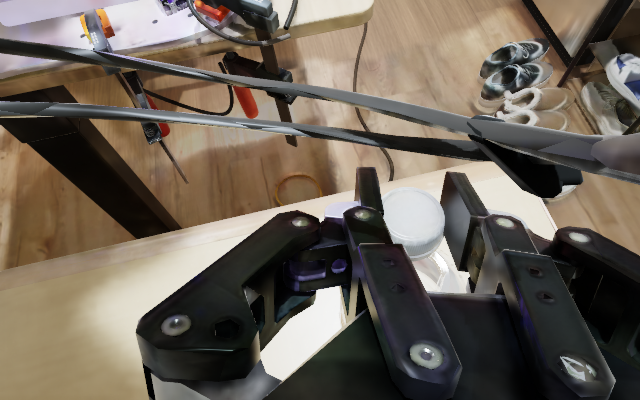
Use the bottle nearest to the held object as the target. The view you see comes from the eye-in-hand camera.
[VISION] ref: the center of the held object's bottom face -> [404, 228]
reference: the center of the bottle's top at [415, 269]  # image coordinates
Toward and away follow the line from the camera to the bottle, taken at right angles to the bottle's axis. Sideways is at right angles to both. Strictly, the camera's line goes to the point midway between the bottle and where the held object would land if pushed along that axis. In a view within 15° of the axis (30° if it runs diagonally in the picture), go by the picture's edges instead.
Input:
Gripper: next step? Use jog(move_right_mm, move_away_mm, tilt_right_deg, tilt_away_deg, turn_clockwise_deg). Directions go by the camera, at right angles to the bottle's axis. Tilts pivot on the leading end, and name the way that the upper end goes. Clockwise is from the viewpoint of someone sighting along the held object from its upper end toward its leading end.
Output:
jog(9.1, -9.9, -1, -8, 0)
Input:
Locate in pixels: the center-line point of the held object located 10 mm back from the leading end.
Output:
[409, 215]
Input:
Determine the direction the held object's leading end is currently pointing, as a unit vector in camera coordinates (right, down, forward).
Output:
[-0.01, 0.56, 0.83]
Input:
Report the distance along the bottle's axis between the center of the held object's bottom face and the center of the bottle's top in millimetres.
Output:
13.4 mm
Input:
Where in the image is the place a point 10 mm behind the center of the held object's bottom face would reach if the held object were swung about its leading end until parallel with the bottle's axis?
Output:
[407, 218]
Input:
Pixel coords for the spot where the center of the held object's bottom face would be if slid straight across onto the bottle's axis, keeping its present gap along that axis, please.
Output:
[420, 258]
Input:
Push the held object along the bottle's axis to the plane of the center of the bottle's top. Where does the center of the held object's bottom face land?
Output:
[401, 241]
